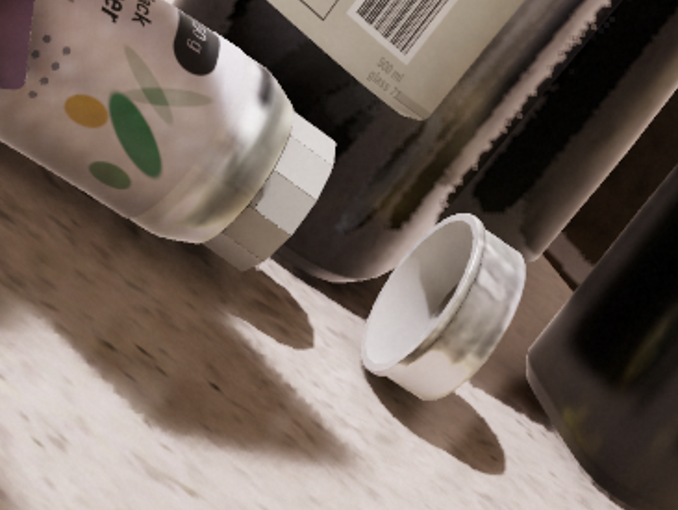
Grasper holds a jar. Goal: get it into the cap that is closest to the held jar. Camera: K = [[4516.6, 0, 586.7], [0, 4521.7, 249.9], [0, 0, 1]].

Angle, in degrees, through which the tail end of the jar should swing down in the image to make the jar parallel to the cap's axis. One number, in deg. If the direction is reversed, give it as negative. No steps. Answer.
+1

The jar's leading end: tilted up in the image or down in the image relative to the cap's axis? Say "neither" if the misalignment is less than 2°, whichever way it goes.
neither

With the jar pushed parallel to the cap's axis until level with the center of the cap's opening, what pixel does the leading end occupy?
x=413, y=294

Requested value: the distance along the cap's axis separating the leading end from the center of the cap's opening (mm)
38.5

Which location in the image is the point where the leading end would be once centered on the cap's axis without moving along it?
x=289, y=200

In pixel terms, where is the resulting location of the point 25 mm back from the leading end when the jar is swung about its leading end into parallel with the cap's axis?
x=196, y=141

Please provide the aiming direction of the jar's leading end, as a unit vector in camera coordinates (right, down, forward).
[0.75, 0.55, 0.37]

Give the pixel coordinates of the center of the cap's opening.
x=420, y=292

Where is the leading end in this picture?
x=283, y=203
